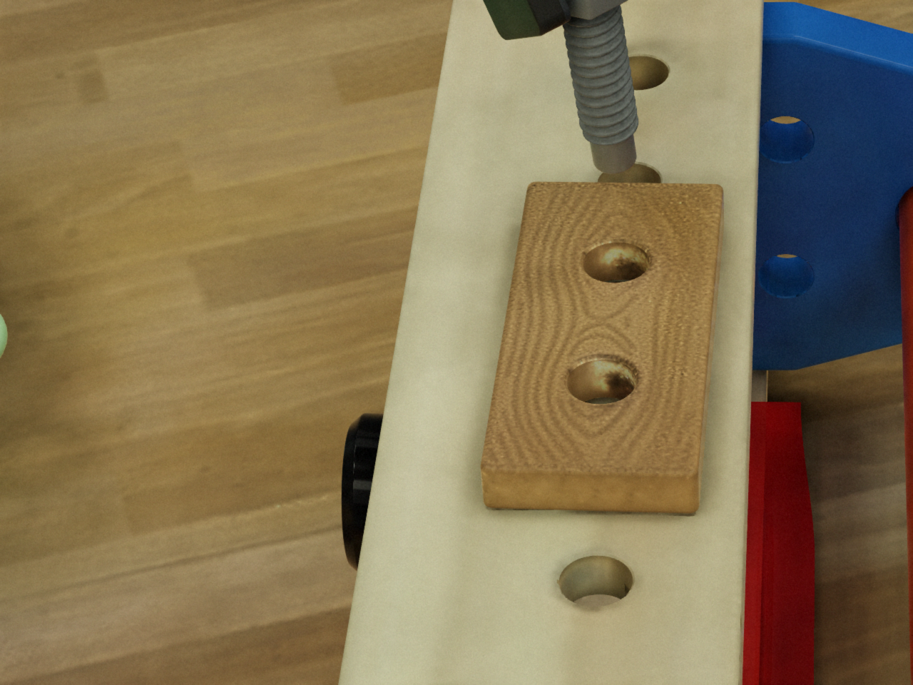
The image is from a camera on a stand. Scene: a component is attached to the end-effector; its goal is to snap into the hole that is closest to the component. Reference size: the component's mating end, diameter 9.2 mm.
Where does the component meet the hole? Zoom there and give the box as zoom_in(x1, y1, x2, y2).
zoom_in(480, 0, 870, 390)
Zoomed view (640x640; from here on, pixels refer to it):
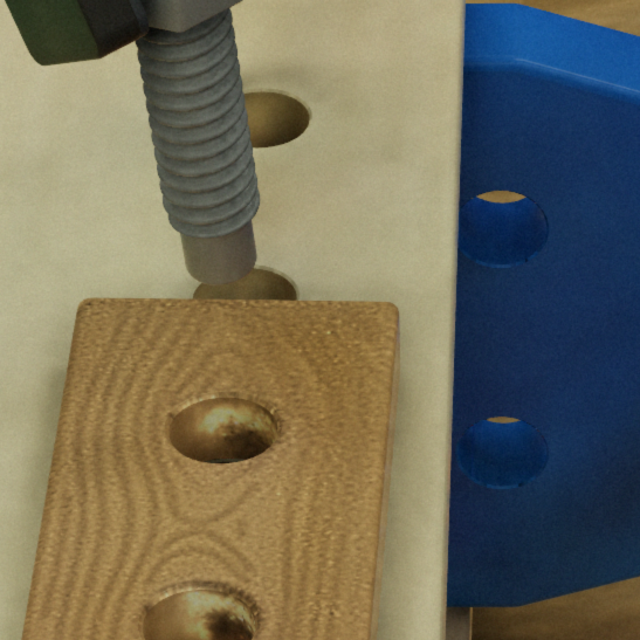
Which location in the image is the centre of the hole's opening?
(223,427)
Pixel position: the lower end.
(221,263)
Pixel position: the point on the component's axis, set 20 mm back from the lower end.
(200,133)
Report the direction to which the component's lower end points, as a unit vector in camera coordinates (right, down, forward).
[0.16, 0.71, 0.69]
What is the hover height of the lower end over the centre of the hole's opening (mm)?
25.7
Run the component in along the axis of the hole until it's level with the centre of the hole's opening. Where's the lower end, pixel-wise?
(230,436)
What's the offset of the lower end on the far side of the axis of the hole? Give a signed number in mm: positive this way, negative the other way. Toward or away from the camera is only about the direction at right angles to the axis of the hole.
-1.8
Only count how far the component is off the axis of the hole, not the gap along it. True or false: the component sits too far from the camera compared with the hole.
False
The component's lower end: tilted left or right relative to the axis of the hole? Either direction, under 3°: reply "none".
Right
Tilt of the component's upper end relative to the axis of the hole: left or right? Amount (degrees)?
4.9° left
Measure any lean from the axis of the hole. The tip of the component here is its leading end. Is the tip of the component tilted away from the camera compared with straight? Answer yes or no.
yes
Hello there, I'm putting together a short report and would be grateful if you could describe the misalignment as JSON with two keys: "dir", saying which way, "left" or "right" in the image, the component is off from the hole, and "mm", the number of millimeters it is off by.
{"dir": "right", "mm": 0.8}
